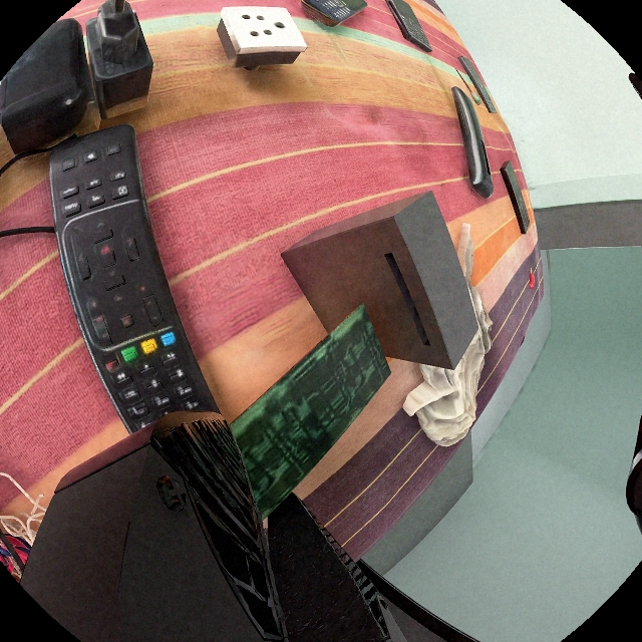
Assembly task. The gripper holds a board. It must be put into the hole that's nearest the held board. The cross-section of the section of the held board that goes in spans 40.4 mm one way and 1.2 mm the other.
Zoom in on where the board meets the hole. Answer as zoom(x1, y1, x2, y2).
zoom(180, 130, 560, 510)
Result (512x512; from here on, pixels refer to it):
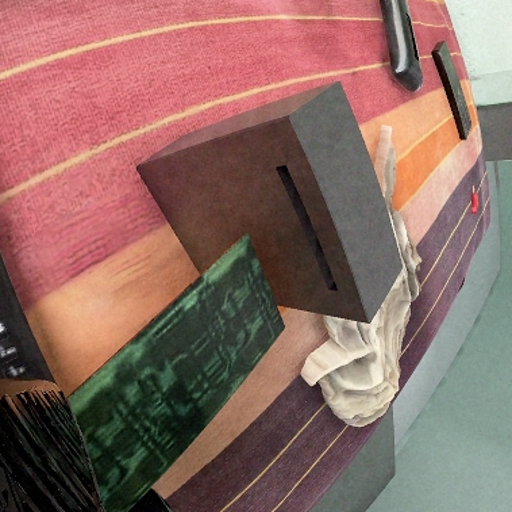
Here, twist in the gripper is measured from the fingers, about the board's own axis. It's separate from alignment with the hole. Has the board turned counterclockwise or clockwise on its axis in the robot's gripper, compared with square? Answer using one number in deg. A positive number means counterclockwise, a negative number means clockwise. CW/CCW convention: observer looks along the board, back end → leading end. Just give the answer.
-1
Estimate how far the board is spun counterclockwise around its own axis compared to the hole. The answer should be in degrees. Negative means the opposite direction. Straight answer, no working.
-2
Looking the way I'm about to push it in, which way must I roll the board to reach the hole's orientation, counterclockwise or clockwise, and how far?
Counterclockwise, 2°.
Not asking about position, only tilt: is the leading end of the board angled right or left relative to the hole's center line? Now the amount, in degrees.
1 degree left
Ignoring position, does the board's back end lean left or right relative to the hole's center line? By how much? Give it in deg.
1 degree right
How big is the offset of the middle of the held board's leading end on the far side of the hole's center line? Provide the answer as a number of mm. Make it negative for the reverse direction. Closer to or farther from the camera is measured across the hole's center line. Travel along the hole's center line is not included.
28
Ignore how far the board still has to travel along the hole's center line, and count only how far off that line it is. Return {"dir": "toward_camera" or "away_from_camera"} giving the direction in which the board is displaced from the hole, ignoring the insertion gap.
{"dir": "away_from_camera"}
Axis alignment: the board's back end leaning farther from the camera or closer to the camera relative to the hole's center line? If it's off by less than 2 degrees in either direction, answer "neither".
Closer
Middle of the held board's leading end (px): (267, 283)
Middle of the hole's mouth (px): (310, 233)
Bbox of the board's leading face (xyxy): [244, 232, 286, 327]
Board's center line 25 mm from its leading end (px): (224, 332)
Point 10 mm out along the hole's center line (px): (291, 254)
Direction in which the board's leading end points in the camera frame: [0.63, -0.55, 0.54]
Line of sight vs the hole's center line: 50 degrees
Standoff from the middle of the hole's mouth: 5 mm
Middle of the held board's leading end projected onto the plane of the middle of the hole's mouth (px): (276, 273)
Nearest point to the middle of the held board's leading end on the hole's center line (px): (300, 244)
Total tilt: 9 degrees
